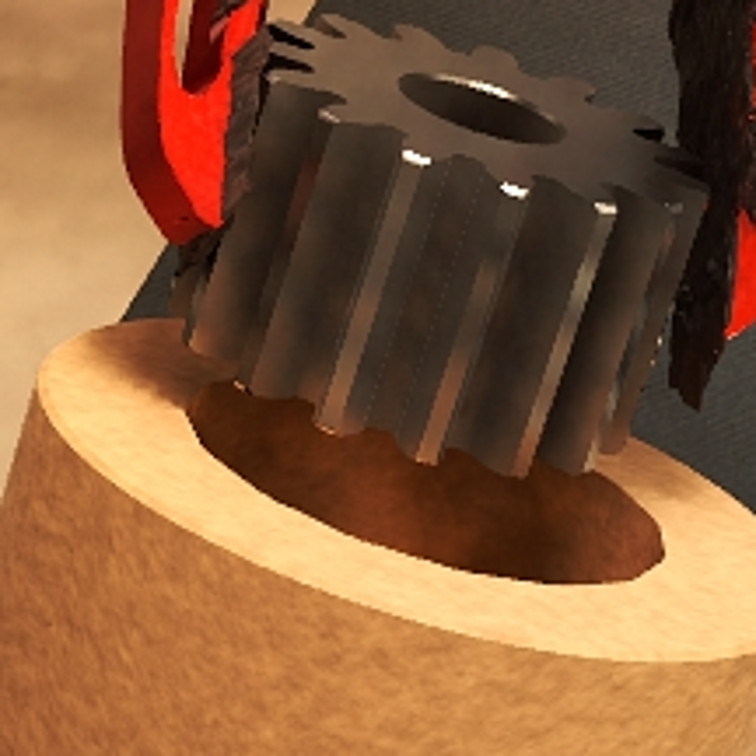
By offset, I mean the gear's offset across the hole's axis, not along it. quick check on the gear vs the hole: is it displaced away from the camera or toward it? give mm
away from the camera, 7 mm
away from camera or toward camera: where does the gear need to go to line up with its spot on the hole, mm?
toward camera, 7 mm
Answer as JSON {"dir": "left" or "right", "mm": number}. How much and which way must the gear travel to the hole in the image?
{"dir": "right", "mm": 5}
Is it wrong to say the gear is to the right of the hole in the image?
Yes
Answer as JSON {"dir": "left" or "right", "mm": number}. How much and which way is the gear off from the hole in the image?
{"dir": "left", "mm": 5}
